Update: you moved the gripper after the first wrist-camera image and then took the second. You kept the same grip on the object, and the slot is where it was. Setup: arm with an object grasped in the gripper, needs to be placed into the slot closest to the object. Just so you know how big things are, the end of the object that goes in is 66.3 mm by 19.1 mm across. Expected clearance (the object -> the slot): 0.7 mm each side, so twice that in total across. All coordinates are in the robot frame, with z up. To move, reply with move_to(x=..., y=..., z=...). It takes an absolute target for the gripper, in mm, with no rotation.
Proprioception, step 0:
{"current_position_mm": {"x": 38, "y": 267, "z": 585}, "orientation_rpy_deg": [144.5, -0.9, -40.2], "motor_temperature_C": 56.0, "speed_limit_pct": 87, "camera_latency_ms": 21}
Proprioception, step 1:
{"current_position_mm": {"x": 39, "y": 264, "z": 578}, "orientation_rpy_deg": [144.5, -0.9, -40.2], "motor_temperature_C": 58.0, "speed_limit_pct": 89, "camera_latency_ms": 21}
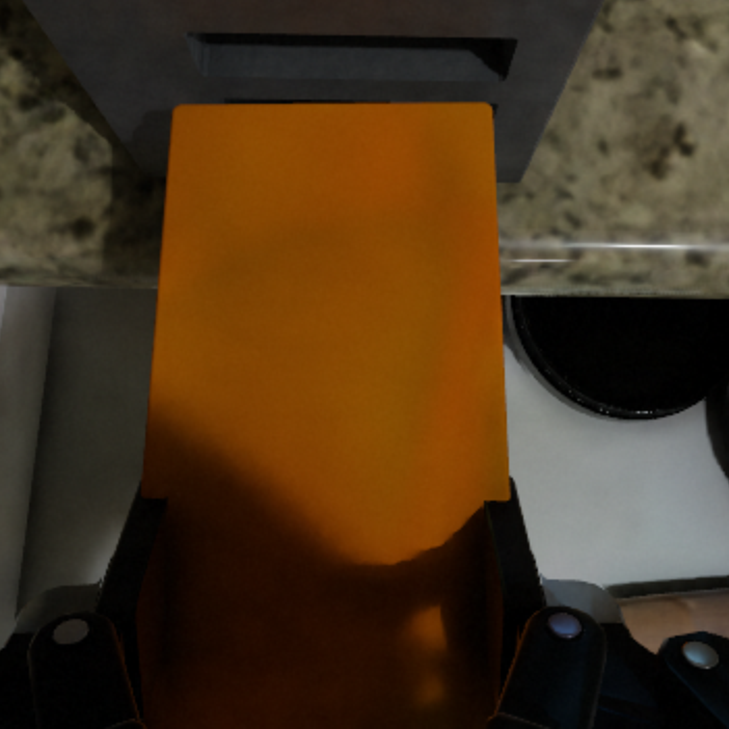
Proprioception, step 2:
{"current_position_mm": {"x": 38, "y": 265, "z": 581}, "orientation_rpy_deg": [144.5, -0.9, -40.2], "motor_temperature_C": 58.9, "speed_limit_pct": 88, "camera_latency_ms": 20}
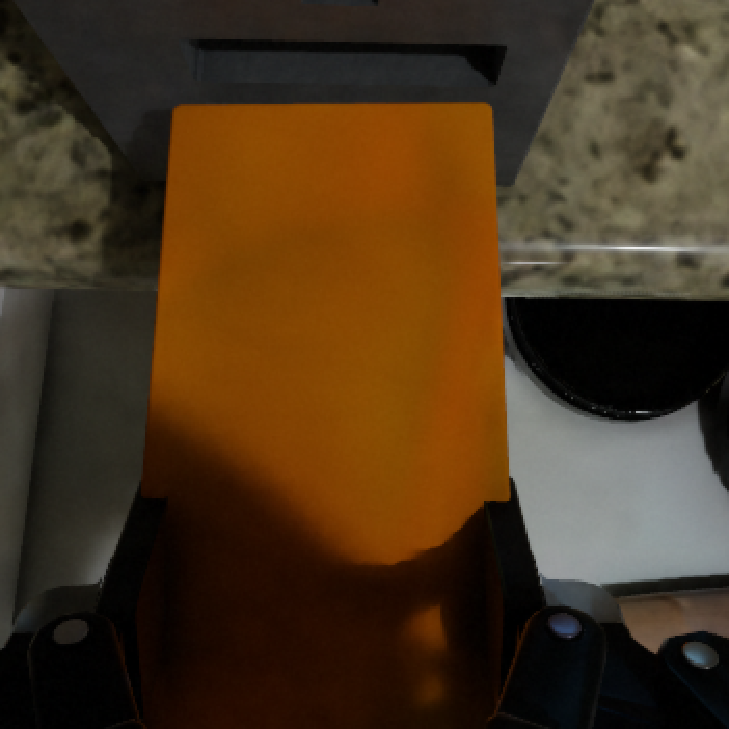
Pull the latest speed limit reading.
88%

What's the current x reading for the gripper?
38 mm

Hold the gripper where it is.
move_to(x=38, y=265, z=581)
